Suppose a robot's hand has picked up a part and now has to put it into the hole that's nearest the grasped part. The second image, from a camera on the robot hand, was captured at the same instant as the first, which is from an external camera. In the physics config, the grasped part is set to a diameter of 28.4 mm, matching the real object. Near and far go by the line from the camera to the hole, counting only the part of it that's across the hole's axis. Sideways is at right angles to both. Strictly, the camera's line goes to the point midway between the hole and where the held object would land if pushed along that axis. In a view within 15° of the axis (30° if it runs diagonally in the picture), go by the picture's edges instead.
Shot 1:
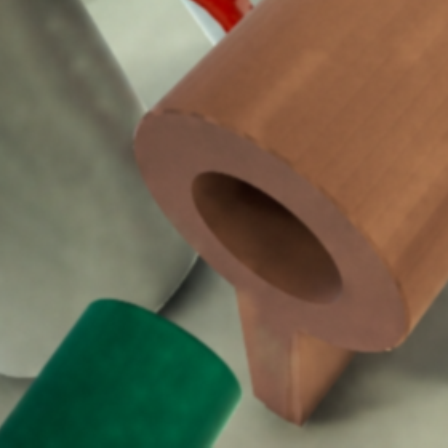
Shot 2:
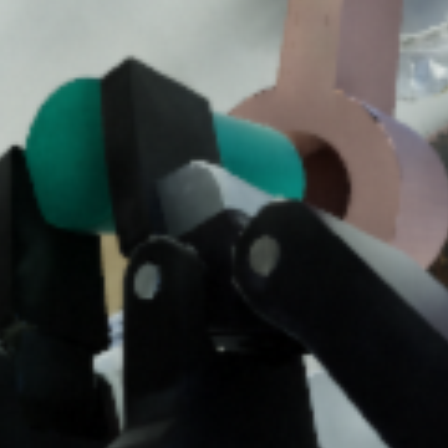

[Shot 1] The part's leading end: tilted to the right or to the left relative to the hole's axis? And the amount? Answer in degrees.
7 degrees left

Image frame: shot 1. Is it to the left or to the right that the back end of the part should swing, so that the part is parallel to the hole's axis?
left
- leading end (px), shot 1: (167, 350)
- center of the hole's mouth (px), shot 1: (265, 240)
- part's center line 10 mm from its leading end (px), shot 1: (132, 403)
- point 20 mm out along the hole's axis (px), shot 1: (190, 328)
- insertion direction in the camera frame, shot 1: [0.54, -0.68, 0.50]
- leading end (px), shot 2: (252, 184)
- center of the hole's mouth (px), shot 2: (291, 189)
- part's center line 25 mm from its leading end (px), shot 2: (191, 173)
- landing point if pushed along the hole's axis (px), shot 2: (292, 191)
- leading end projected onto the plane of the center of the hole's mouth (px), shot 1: (264, 238)
